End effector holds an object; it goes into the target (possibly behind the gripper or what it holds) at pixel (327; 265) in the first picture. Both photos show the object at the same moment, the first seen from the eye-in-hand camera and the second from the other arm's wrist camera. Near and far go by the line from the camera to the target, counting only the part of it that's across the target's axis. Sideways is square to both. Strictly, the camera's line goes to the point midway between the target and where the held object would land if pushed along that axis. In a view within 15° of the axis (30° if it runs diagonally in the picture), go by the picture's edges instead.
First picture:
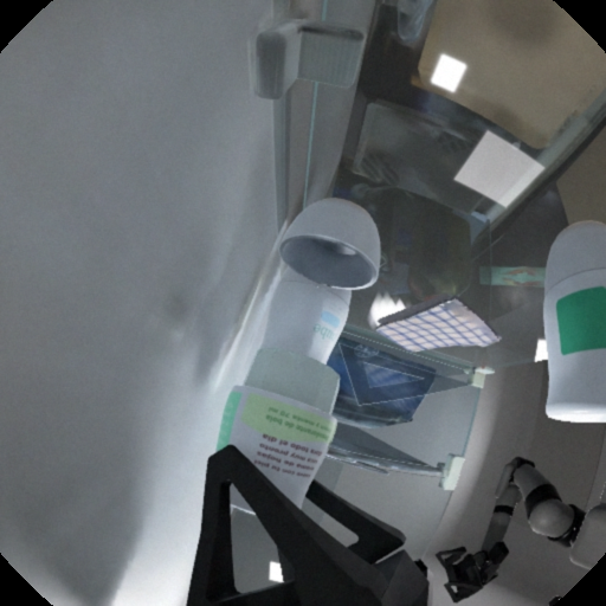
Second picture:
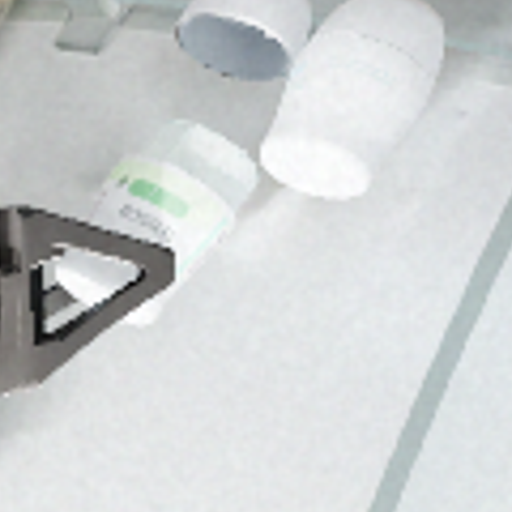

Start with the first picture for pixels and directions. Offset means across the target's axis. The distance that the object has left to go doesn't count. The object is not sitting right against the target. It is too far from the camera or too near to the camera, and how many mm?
Too far from the camera, by 15.8 mm.

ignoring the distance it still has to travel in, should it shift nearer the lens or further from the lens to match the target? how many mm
nearer the lens, 15.8 mm

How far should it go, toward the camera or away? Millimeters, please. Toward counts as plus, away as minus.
+15.8 mm

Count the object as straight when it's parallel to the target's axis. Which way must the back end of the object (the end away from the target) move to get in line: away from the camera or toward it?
Away from the camera

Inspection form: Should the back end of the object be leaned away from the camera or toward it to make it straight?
The back end should be leaned 12° away from the camera.

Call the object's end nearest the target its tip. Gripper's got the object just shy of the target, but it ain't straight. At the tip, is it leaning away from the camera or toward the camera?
Away
